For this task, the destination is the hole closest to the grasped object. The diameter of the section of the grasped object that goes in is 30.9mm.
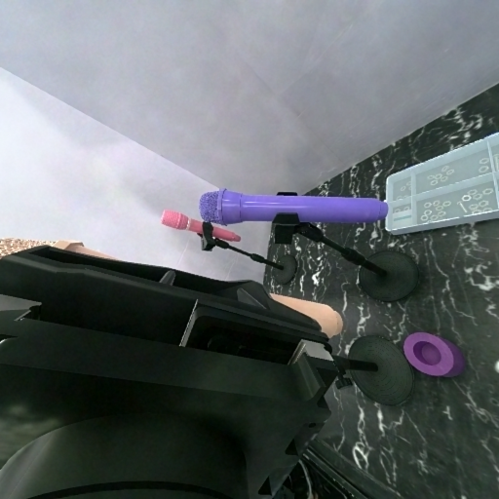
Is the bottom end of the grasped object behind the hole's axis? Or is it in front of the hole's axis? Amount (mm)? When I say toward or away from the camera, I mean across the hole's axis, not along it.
Behind, 1.0 mm

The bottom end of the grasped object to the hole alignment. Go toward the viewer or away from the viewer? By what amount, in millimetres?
Toward, 1.0 mm

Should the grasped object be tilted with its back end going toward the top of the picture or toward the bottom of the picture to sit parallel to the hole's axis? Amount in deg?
Up, 5 degrees

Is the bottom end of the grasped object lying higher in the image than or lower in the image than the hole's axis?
Higher

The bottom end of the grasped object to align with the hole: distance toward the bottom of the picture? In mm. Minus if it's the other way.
7.6
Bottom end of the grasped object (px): (333, 322)
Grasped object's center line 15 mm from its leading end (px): (321, 321)
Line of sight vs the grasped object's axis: 41 degrees
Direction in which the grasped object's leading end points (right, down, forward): [0.89, 0.24, 0.38]
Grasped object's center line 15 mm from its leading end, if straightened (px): (323, 319)
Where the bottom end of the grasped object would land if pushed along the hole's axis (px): (425, 347)
